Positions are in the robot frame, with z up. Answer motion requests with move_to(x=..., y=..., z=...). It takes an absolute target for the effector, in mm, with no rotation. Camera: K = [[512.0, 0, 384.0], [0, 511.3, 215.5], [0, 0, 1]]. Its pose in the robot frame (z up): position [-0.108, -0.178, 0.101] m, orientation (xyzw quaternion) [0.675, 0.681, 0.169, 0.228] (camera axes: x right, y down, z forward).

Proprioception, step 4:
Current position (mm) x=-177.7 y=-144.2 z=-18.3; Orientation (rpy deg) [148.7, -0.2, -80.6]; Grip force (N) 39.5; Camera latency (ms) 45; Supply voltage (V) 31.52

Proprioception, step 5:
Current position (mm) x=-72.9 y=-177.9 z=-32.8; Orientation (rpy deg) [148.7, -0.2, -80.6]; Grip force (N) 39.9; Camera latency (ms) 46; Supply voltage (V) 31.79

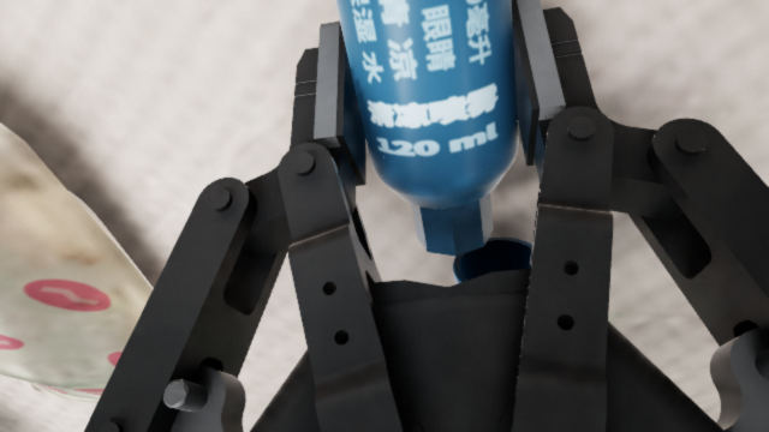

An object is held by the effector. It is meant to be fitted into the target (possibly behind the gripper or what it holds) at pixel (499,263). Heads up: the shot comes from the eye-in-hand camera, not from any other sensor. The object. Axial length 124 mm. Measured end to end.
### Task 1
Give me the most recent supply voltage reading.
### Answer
31.79 V

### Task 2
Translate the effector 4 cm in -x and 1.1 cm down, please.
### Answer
move_to(x=-112.9, y=-177.9, z=-43.8)
